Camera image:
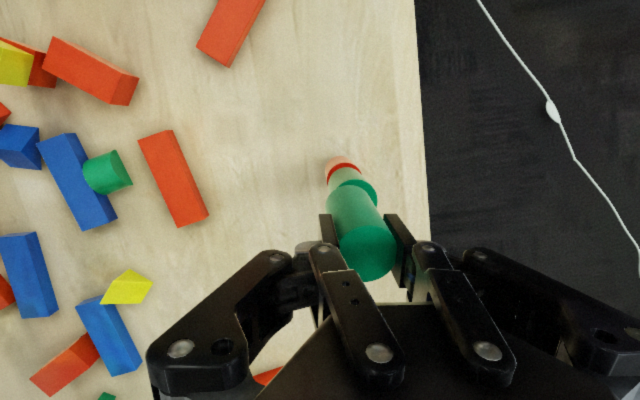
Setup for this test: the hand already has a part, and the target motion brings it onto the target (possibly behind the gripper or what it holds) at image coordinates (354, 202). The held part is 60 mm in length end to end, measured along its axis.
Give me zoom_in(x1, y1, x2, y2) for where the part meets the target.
zoom_in(270, 150, 390, 270)
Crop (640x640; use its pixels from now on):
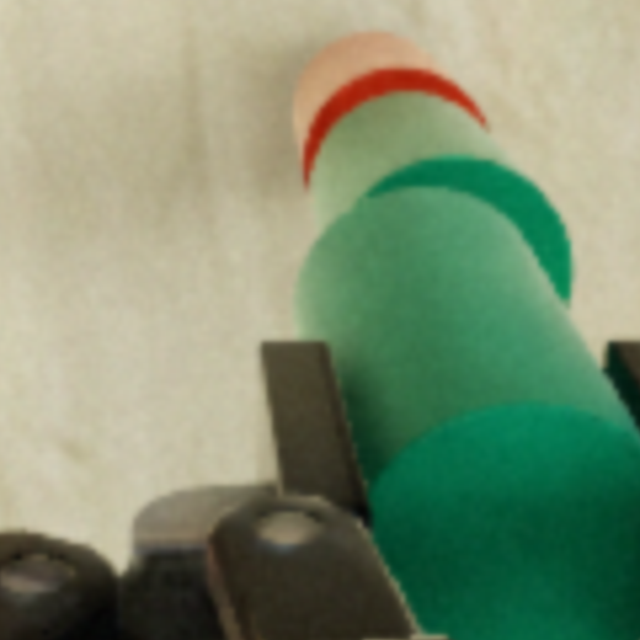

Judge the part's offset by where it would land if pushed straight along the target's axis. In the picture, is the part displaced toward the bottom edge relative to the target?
Yes

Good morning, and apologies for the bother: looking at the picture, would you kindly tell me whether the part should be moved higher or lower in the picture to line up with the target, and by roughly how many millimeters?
Higher, by 2 mm

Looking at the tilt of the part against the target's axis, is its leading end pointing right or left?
left

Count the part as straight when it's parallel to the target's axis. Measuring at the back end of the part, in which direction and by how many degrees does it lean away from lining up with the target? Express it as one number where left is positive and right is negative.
-3°

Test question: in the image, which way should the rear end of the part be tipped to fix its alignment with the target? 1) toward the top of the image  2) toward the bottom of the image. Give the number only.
1

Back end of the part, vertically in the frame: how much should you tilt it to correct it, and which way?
7°, up
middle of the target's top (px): (452, 277)
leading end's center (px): (416, 304)
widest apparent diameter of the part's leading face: 251 px
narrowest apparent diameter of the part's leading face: 228 px
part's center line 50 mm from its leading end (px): (494, 508)
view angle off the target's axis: 15°
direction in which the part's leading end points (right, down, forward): [-0.06, -0.35, 0.93]

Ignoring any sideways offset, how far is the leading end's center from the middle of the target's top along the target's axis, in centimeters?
Unclear when looking along the axis: roughly 0 to 1.9 cm. A side view would settle it.
